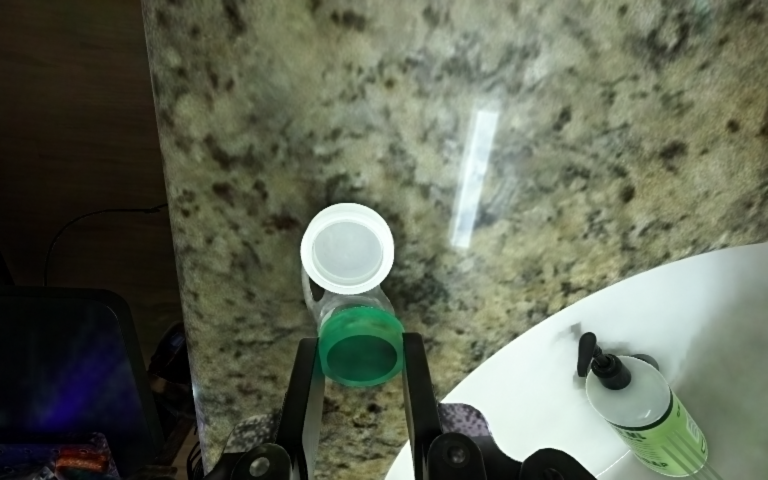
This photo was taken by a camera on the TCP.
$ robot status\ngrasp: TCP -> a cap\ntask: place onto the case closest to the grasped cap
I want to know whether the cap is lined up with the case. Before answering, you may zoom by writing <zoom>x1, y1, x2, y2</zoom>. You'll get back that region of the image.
<zoom>300, 240, 480, 420</zoom>
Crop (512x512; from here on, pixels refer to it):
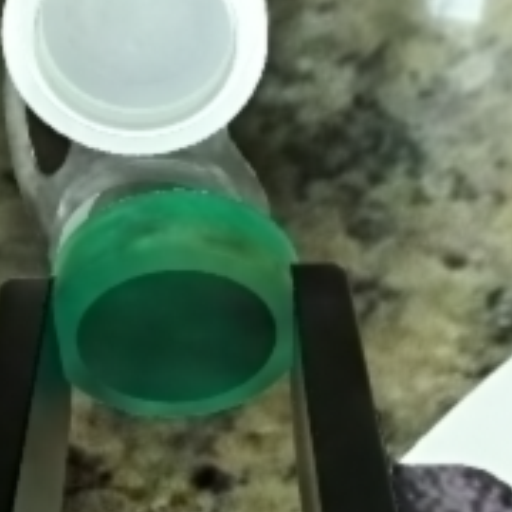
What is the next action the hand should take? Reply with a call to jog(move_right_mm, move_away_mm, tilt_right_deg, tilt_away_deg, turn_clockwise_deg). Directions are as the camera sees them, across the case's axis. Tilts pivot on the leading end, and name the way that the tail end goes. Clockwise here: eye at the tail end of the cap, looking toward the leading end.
jog(-3.4, 1.7, -2, -9, 0)
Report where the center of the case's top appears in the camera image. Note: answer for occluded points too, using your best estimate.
(151, 259)
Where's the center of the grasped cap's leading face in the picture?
(176, 279)
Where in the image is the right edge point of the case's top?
(253, 263)
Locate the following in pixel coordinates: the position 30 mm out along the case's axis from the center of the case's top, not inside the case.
(136, 448)
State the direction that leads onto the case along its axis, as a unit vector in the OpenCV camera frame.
[-0.04, -0.39, 0.92]
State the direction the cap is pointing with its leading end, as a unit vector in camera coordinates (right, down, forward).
[-0.06, -0.52, 0.85]
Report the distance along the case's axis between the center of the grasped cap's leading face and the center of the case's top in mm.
5.9 mm
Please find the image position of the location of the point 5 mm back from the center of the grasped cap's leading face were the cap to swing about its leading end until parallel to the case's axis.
(175, 307)
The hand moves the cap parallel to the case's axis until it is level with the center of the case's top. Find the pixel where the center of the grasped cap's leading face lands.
(177, 250)
